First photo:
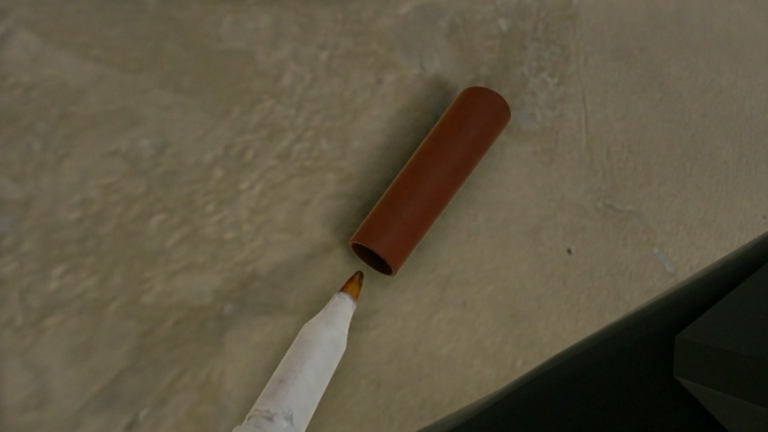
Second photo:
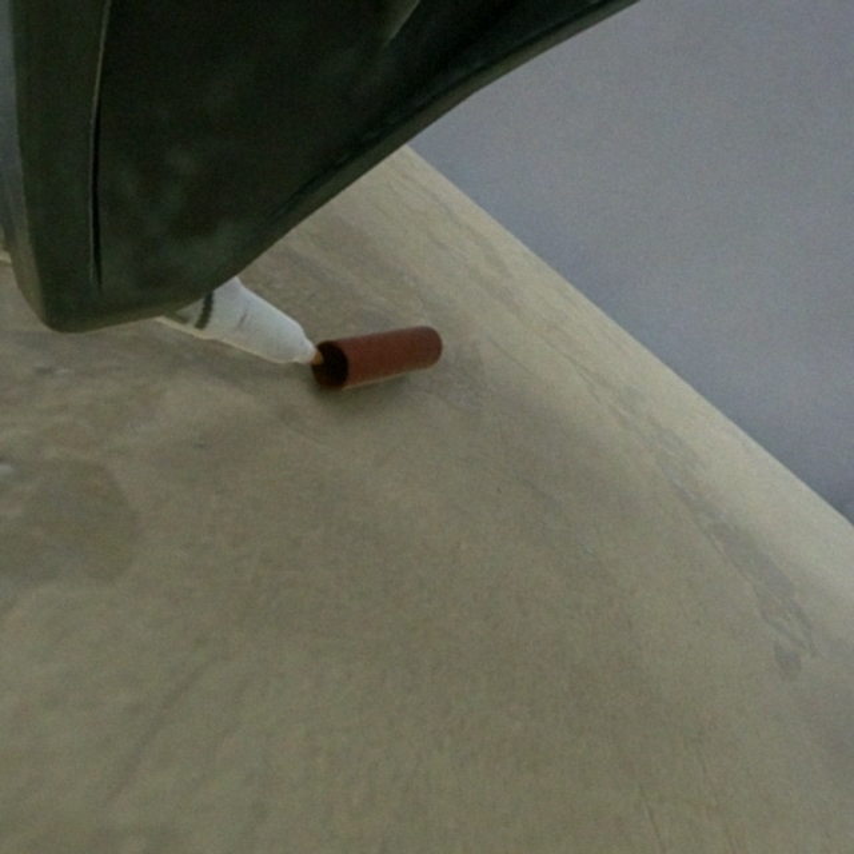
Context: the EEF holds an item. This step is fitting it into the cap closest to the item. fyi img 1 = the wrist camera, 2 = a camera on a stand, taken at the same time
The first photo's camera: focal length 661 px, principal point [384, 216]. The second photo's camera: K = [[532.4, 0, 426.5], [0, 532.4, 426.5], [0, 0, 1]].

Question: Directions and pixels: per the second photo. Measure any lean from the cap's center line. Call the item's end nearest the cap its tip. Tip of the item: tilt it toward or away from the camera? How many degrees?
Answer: Toward, 19.3°
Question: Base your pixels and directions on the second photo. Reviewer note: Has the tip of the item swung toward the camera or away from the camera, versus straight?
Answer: The tip has swung 19.3° away from the camera.
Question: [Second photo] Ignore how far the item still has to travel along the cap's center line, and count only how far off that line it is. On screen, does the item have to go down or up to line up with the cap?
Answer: Down
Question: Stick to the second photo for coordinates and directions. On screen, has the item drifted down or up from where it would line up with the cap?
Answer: Up
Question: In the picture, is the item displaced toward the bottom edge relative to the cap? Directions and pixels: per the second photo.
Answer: No
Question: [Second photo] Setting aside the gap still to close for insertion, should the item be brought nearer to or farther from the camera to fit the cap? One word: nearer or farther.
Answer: farther
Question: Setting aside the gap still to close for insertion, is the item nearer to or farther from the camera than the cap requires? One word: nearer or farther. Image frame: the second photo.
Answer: nearer
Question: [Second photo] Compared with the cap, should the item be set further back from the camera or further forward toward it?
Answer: Further back
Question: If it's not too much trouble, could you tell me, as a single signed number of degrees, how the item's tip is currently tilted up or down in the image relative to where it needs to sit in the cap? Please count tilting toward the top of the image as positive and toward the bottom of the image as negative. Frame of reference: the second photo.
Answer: -16.0°
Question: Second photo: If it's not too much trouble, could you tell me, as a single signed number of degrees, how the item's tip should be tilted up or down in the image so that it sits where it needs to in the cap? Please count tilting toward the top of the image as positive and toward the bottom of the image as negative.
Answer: +16.0°
